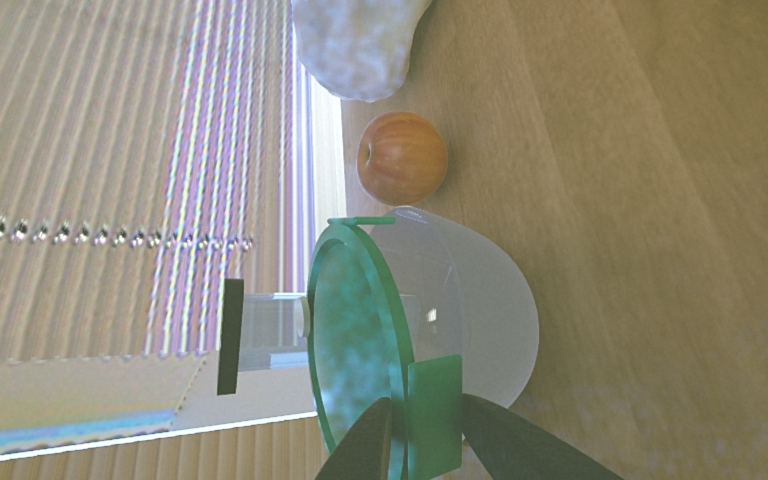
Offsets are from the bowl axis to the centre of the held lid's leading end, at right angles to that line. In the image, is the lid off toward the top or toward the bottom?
Bottom
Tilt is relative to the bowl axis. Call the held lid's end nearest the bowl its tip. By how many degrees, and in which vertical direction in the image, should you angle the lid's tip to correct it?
6° down
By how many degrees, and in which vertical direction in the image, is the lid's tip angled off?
6° up
